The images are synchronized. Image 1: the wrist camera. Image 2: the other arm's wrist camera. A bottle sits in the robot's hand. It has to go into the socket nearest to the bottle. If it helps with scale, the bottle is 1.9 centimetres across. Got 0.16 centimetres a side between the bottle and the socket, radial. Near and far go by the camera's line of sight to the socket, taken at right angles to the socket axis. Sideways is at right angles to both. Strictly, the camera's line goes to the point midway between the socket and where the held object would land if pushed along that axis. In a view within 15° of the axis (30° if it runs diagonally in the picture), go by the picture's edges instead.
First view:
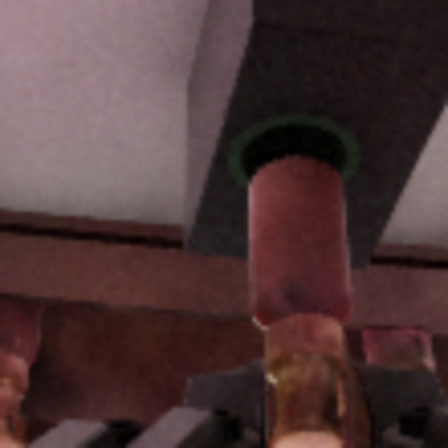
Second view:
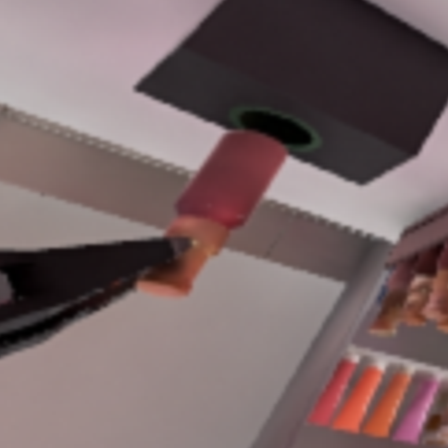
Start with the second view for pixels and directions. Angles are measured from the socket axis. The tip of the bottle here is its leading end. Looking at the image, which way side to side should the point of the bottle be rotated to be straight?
Right
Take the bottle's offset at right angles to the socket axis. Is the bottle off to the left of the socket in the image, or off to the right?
It's off to the left.
